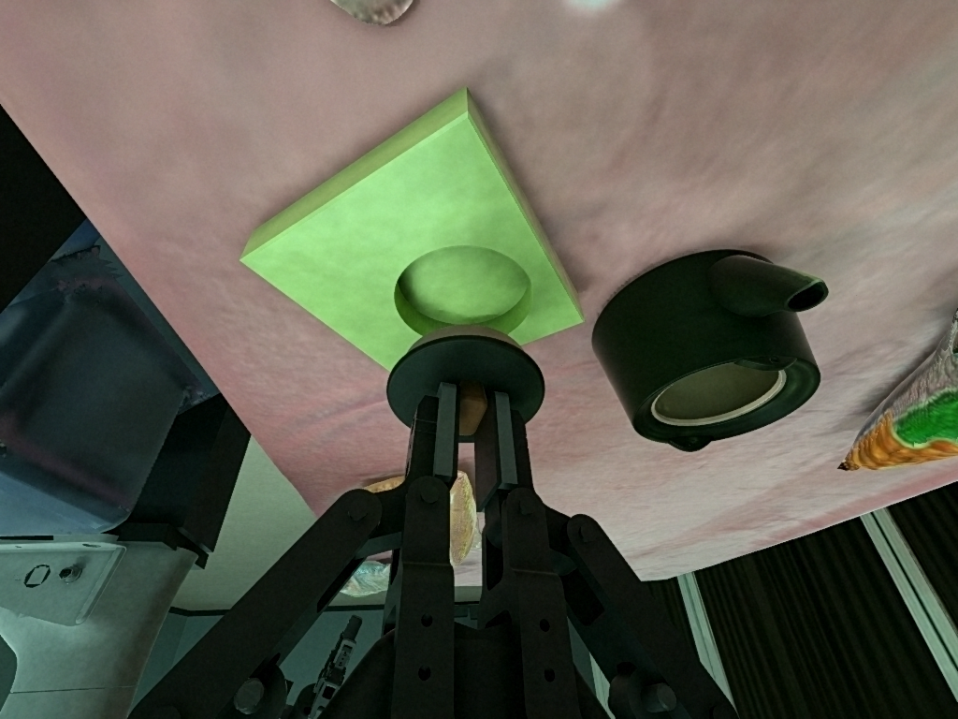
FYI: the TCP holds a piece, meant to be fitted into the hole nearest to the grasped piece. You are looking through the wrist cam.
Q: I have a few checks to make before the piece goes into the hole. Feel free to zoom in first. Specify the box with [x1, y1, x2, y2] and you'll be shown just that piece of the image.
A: [340, 150, 660, 470]
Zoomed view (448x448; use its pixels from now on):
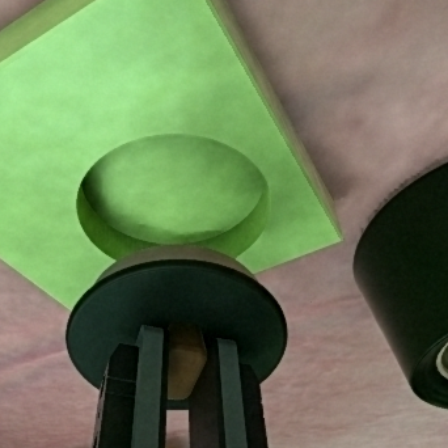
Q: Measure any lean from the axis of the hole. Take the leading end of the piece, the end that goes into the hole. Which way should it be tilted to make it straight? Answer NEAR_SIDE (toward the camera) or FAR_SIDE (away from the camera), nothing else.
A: NEAR_SIDE
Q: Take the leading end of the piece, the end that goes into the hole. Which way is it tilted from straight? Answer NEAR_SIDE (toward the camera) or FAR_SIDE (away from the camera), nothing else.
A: FAR_SIDE
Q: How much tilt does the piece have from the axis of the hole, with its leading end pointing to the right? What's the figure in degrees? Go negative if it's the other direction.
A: 0.3
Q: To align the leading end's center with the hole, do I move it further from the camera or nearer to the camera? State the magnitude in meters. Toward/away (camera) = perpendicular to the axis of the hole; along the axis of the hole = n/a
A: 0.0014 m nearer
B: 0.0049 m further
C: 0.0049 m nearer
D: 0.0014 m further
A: C
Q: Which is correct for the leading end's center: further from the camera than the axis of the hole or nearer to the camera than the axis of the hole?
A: Further
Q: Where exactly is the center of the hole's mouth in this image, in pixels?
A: (174,213)
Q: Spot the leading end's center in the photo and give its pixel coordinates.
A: (176,311)
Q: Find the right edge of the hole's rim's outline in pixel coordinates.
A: (270,211)
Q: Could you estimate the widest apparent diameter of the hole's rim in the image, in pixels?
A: 194 px
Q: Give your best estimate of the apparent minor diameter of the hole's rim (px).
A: 139 px
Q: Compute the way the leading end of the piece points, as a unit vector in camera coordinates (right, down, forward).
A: [-0.03, -0.70, 0.72]
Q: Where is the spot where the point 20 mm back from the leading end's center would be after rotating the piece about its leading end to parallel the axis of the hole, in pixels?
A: (178,372)
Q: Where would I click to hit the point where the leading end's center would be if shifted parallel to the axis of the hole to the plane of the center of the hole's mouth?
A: (174,223)
